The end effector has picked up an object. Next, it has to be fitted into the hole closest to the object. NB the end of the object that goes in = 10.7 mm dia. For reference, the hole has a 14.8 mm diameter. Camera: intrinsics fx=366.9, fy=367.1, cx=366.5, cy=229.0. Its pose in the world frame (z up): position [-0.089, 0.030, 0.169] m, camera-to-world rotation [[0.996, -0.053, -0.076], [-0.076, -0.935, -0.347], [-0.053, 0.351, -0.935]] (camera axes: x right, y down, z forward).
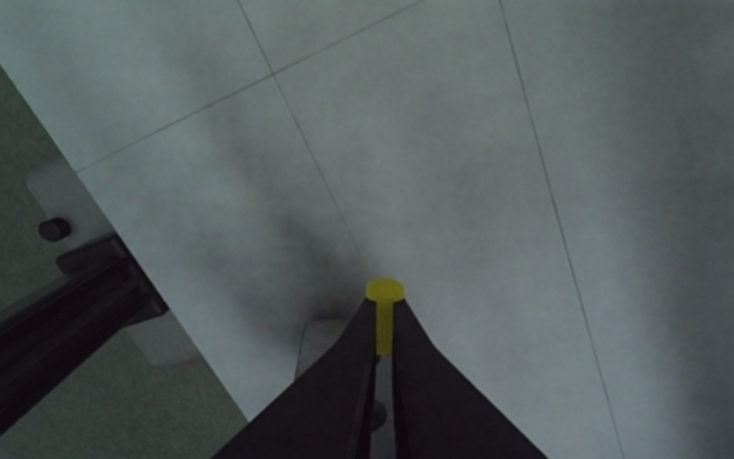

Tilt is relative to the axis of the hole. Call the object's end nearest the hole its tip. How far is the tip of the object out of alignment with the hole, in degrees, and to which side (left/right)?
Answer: 6 degrees, left
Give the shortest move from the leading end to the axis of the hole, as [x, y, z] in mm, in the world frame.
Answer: [-7.0, 0.0, -2.1]
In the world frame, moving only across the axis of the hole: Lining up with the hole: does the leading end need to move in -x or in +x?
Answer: -x
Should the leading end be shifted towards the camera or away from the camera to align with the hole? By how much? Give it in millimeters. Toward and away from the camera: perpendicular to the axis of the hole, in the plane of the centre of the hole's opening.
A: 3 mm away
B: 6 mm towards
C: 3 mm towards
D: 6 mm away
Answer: A
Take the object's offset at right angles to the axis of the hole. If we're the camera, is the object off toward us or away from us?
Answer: toward us
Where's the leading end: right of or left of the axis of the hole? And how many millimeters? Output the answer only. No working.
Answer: Right, 7 mm
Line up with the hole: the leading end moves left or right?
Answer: Left
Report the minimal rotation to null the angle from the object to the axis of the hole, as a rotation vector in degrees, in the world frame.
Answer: [-2, 0, 7]
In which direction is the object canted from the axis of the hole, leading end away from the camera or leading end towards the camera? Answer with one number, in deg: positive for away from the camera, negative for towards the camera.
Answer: 3
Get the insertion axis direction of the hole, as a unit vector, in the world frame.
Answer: [0.00, -1.00, 0.00]
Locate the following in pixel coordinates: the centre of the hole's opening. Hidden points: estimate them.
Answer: (366, 414)
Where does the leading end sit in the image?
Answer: (381, 351)
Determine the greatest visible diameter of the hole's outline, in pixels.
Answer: 41 px
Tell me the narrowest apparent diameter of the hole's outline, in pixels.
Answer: 34 px
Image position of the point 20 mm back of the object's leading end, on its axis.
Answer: (384, 298)
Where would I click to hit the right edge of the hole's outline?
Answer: (387, 412)
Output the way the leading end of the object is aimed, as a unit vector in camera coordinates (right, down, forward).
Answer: [-0.04, 0.92, 0.39]
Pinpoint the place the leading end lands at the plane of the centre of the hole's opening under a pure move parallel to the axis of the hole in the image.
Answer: (386, 419)
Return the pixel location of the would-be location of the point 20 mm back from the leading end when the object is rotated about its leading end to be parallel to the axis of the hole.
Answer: (377, 297)
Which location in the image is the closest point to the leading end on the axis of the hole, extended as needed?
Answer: (360, 347)
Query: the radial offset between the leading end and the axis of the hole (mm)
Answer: 7 mm
